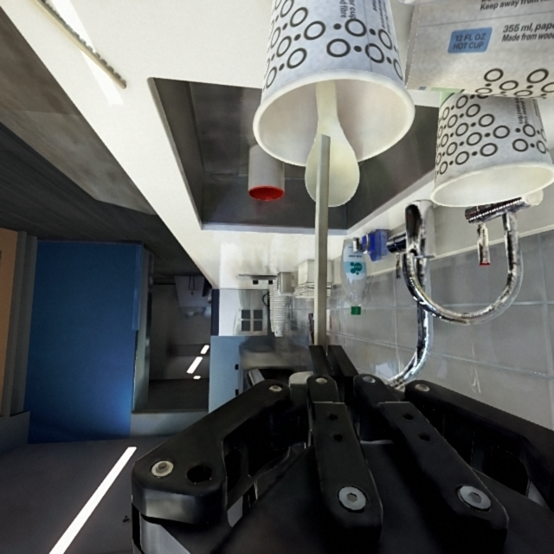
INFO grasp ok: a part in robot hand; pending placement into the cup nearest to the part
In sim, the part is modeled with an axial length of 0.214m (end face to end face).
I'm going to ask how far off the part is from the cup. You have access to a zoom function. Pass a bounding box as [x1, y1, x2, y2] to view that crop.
[220, 0, 490, 270]
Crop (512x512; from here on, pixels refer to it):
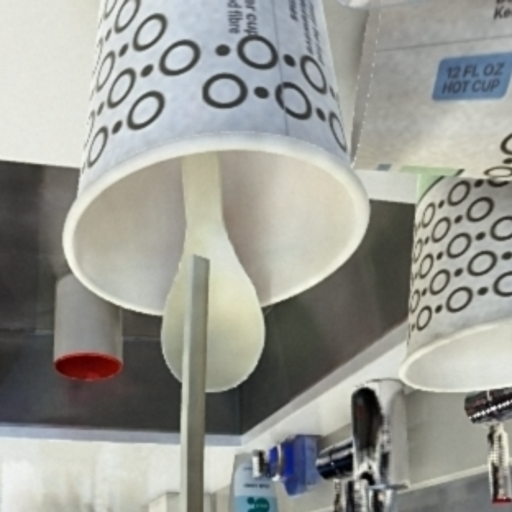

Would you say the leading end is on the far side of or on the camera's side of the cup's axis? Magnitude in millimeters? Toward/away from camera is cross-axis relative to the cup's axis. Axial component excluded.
0 mm

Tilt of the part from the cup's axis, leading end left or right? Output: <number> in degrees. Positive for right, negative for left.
+1

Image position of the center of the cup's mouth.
[209, 250]

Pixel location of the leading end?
[198, 259]

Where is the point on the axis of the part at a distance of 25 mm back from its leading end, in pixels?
[197, 338]

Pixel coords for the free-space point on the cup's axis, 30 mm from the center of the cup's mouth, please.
[210, 344]

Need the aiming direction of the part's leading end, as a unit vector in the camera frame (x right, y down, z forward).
[0.02, -1.00, 0.10]

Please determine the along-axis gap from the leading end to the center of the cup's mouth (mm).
2

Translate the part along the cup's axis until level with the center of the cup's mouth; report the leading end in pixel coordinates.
[198, 252]

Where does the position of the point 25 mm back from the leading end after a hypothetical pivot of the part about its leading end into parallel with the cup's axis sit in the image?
[199, 337]
